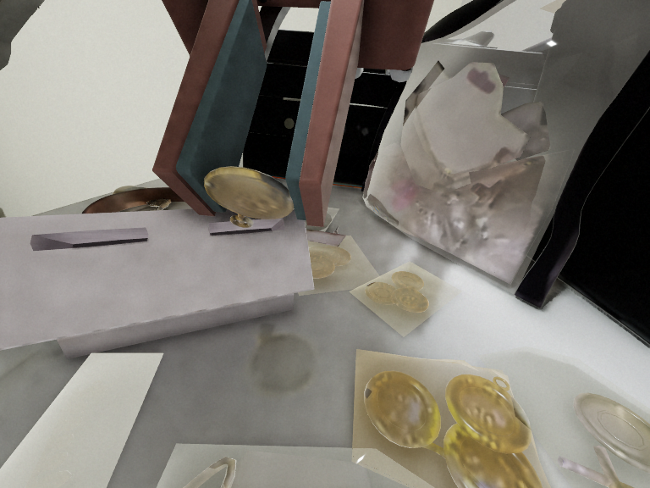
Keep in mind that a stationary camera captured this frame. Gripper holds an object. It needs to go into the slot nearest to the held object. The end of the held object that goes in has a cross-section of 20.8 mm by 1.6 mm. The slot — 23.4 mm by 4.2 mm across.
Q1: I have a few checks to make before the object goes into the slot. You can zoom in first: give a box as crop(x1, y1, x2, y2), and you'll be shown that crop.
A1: crop(140, 110, 320, 290)
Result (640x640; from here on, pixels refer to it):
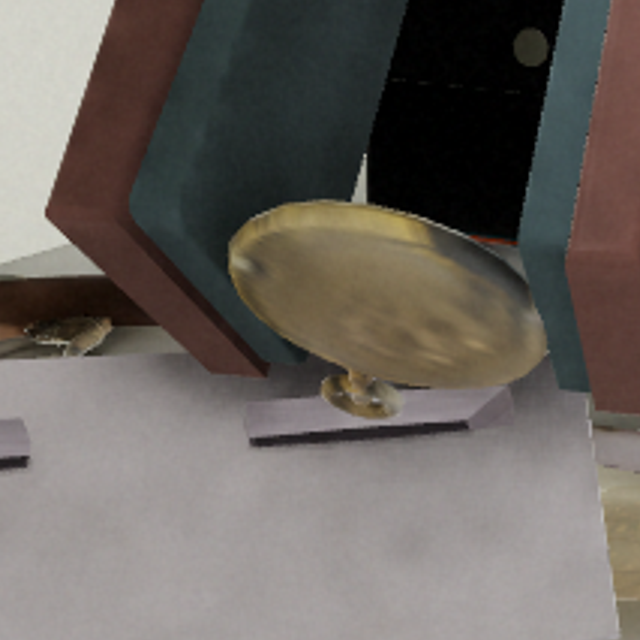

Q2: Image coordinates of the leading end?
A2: (358, 411)

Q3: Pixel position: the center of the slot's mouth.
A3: (387, 414)

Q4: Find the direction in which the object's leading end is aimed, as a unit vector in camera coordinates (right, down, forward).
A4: [-0.41, 0.26, 0.87]

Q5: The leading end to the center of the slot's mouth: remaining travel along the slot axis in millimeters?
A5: Can't tell exactly when looking along the axis: roughly 0 to 6 mm. A side view would help.

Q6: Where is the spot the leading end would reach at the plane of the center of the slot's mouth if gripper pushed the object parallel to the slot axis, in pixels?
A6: (358, 412)

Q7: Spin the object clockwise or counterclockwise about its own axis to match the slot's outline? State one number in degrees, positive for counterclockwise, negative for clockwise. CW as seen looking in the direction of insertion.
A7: +20

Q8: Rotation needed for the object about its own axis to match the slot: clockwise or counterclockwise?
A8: Counterclockwise

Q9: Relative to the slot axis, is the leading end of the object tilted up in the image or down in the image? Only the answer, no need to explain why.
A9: Down

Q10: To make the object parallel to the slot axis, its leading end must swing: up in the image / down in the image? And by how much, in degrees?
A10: 9° up

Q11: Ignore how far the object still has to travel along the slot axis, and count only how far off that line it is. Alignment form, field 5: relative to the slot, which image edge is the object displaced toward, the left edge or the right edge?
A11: Left edge

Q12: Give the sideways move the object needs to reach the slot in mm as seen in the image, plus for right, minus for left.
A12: +2.5 mm

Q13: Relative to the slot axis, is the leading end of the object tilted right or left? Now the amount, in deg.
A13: 1° left

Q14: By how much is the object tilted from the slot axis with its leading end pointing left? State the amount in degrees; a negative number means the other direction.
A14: +1

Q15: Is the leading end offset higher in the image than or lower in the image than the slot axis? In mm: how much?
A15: 0.0 mm

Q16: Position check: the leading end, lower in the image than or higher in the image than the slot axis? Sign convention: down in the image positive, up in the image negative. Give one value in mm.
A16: 0.0
